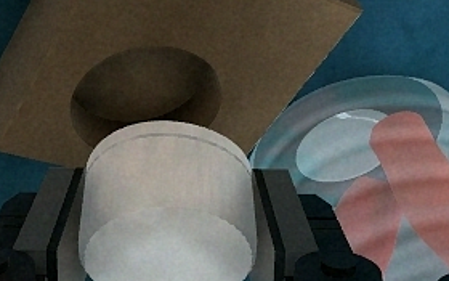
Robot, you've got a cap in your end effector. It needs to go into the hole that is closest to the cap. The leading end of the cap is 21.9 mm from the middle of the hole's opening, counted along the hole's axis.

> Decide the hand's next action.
Tilt the cap's rear end 10.9° right and 2.4° to the far side, pivoting on its leading end. Shift the cap 0.8 mm left and 1.2 mm to the far side. Then slide it straight in.
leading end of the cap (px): [168, 175]
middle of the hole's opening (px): [147, 104]
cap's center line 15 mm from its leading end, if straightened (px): [184, 235]
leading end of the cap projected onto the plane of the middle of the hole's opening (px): [150, 100]
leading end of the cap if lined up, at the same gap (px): [166, 179]
